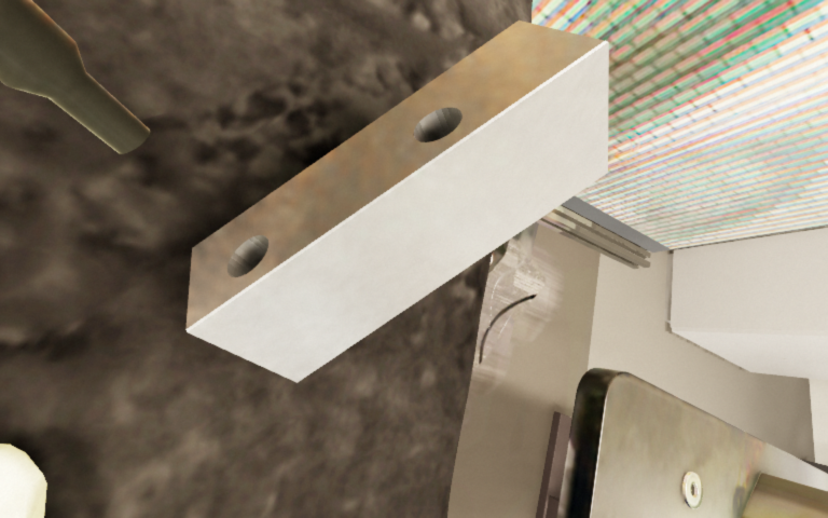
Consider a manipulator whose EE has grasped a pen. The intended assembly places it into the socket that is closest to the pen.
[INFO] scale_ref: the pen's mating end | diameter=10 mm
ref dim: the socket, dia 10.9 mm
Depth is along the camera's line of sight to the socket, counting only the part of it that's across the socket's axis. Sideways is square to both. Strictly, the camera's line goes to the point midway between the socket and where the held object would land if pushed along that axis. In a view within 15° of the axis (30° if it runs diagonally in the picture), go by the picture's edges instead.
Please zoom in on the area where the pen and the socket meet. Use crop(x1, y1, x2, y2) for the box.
crop(0, 0, 420, 420)
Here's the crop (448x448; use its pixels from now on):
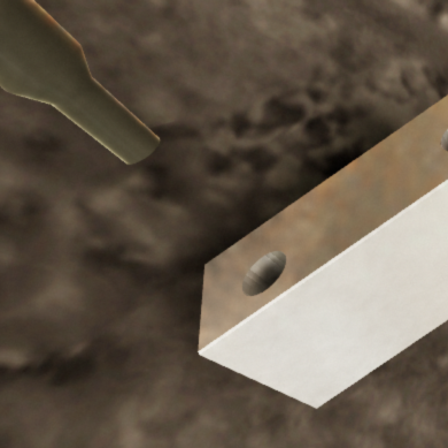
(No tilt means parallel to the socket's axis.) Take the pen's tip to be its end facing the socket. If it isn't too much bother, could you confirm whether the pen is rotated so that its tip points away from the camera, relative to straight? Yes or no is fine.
Yes
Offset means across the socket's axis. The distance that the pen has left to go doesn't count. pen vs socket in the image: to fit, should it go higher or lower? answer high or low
low
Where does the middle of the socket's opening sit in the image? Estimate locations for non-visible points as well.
(264, 272)
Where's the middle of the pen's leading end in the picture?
(142, 150)
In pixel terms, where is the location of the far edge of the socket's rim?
(253, 264)
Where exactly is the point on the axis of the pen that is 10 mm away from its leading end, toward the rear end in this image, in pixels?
(71, 90)
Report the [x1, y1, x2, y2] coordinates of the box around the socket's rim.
[241, 251, 286, 296]
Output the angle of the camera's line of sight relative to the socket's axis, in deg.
62°
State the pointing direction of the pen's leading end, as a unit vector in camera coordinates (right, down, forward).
[0.28, 0.51, 0.81]
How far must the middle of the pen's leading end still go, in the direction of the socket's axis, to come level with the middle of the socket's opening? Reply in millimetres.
27 mm
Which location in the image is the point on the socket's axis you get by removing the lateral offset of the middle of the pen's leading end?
(125, 168)
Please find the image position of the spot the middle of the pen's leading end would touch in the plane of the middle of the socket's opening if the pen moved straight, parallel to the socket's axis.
(272, 256)
